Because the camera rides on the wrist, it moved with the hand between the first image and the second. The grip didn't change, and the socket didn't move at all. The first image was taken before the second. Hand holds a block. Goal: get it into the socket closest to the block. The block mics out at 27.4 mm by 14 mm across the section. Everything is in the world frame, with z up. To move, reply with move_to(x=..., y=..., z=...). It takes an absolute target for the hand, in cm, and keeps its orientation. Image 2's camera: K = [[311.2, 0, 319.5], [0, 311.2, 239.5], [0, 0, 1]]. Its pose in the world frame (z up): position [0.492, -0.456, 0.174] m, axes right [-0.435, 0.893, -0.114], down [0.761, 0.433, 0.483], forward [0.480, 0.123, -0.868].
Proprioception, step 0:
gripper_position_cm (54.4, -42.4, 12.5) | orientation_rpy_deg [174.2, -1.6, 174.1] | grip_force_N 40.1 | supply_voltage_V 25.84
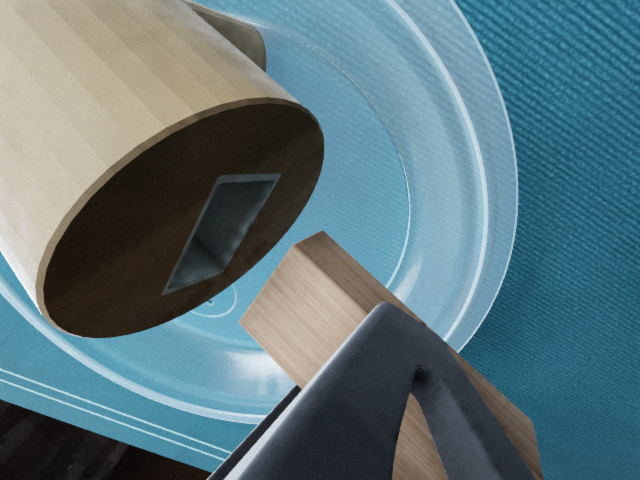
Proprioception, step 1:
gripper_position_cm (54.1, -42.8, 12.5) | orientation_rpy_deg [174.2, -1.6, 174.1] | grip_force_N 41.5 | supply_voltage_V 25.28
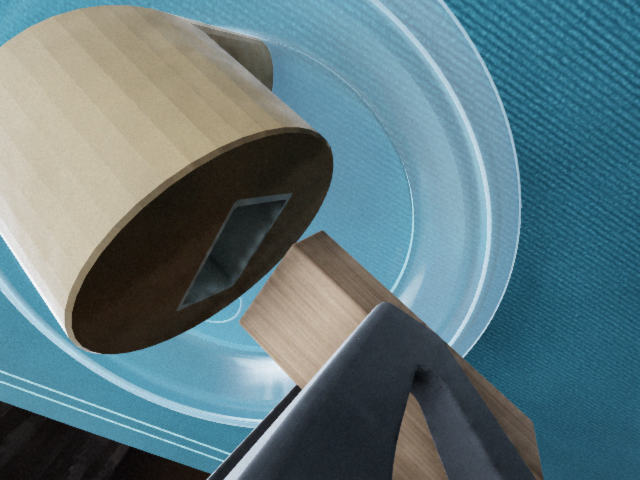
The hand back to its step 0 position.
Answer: move_to(x=54.4, y=-42.4, z=12.5)
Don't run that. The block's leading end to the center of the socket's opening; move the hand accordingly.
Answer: move_to(x=53.8, y=-44.0, z=12.7)
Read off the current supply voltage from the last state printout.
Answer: 25.28 V
